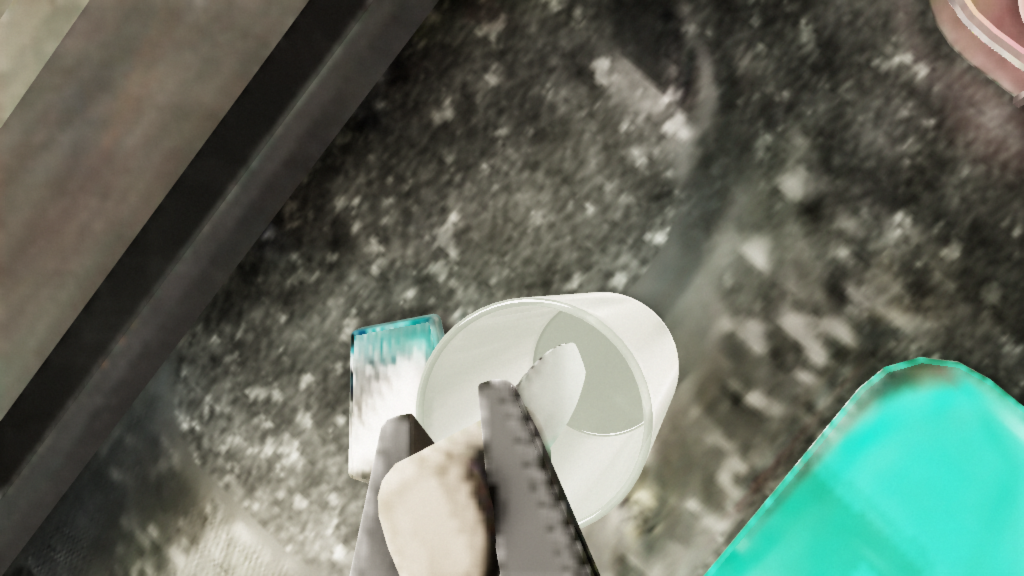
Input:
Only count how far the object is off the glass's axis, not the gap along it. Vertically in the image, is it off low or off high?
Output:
High
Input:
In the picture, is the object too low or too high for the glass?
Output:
It's too high in the picture.
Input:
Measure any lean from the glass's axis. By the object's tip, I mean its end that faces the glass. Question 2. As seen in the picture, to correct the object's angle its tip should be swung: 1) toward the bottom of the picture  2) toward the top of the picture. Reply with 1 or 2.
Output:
2
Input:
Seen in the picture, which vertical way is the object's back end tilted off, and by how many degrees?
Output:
Up, 2°
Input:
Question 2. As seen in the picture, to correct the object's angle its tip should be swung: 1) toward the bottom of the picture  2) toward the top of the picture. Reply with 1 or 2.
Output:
2
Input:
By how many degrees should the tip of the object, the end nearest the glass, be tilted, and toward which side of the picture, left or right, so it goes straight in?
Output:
6° to the right
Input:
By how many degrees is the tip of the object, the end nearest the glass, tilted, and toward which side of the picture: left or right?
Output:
6° to the left
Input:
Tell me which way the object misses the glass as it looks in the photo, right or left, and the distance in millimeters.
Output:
Right, 13.8 millimeters
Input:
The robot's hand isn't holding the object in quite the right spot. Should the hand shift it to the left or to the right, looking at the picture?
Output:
It should shift it to the left.
